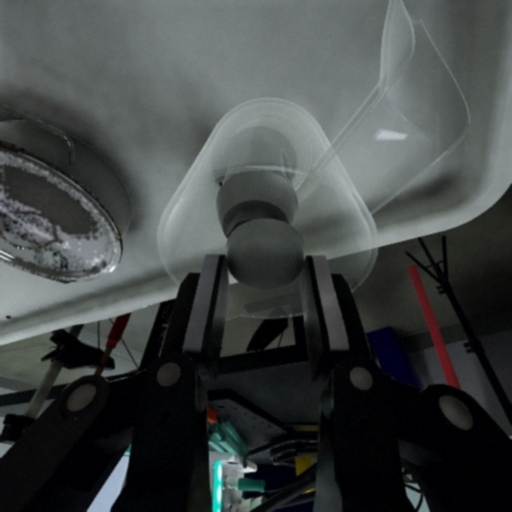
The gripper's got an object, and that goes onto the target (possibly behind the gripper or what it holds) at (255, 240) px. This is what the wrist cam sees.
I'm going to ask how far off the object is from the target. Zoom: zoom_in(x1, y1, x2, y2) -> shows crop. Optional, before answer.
zoom_in(220, 160, 350, 290)
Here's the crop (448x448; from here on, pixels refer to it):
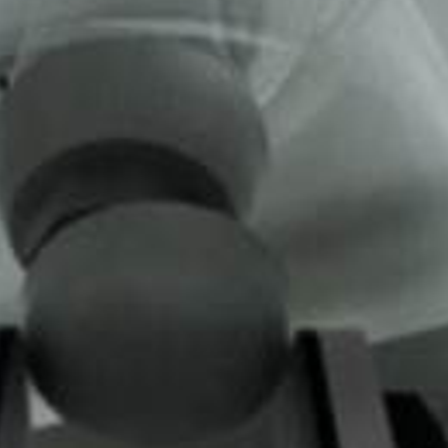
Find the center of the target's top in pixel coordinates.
(120, 277)
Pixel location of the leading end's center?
(155, 309)
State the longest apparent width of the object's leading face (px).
270 px
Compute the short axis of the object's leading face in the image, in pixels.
196 px
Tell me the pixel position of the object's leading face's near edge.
(162, 201)
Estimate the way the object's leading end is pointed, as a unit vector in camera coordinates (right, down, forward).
[0.03, -0.71, 0.71]
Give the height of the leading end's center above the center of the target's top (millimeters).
10.9 mm
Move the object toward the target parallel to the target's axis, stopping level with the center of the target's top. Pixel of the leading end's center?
(157, 245)
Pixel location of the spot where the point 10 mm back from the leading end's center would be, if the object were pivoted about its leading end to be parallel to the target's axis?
(154, 378)
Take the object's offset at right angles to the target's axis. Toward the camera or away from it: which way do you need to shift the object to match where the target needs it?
Away
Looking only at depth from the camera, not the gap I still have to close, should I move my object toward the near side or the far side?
Toward the far side.
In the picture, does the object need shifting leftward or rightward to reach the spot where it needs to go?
It needs shifting leftward.
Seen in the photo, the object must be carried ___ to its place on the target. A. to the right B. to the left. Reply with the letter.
B
